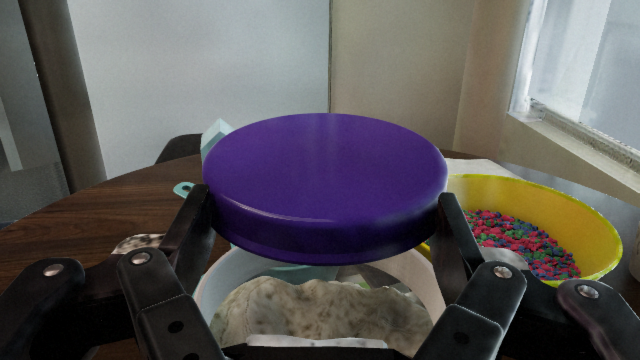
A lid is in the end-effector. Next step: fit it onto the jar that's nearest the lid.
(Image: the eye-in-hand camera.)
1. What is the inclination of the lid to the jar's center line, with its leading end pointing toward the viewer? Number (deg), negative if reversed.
-4
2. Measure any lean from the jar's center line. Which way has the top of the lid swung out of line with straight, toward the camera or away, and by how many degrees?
Toward the camera, 4°
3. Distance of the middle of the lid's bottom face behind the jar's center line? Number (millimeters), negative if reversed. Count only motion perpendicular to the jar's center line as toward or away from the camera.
31.7
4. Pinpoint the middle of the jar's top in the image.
(322, 285)
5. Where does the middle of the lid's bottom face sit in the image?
(324, 187)
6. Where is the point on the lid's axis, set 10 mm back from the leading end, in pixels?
(324, 165)
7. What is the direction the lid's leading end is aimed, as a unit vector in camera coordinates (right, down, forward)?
[-0.01, 0.87, 0.49]
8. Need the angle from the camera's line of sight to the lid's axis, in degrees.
60 degrees
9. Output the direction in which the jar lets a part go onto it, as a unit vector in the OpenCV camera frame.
[-0.02, 0.90, 0.43]
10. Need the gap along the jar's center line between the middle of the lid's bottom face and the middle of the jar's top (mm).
22.5 mm
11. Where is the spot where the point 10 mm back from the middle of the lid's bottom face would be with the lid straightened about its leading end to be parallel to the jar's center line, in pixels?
(325, 164)
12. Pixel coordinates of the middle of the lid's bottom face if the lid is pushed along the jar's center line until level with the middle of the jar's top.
(323, 236)
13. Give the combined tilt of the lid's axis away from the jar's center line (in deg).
4 degrees
